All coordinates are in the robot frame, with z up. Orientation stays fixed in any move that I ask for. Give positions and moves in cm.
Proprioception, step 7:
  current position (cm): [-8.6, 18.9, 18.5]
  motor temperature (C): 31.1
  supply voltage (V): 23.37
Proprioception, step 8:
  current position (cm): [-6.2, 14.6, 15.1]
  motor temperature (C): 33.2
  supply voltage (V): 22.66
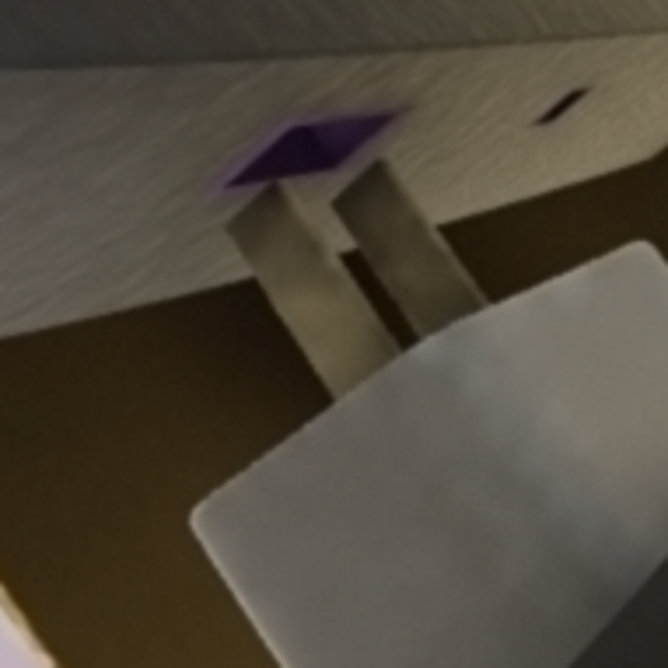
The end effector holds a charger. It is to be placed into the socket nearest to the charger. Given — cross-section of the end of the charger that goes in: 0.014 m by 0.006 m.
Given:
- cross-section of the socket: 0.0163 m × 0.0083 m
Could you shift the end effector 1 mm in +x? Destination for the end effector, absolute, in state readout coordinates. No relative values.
[-6.1, 14.6, 15.1]
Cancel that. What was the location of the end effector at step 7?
[-8.6, 18.9, 18.5]
